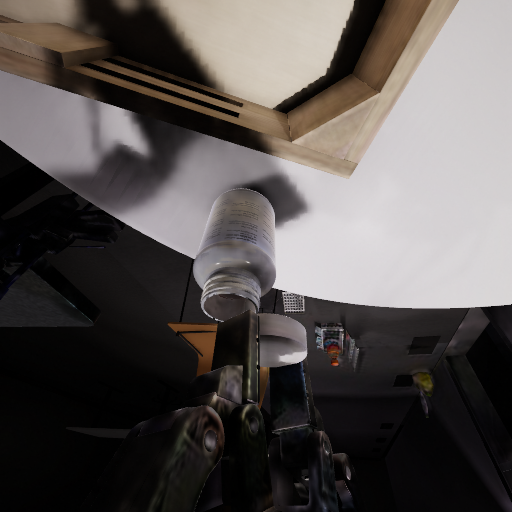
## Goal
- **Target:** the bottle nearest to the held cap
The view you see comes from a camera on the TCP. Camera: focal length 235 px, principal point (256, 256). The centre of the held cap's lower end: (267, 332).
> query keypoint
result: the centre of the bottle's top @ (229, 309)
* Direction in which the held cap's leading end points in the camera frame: [0.06, -0.71, 0.70]
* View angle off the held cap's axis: 64 degrees
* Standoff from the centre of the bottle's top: 16 mm
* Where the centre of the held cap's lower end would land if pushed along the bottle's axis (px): (268, 306)
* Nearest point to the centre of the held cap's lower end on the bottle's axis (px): (226, 334)
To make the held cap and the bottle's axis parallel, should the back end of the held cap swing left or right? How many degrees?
Right, 1 degree
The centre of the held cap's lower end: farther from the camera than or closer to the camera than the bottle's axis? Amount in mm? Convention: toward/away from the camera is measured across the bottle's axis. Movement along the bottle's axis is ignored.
Closer, 6 mm
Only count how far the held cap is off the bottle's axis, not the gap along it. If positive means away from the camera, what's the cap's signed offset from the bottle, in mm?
-6 mm
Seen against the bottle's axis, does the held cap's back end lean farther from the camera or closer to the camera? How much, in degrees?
0 degrees
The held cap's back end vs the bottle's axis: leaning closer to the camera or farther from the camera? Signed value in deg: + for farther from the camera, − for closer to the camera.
0
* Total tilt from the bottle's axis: 1 degree
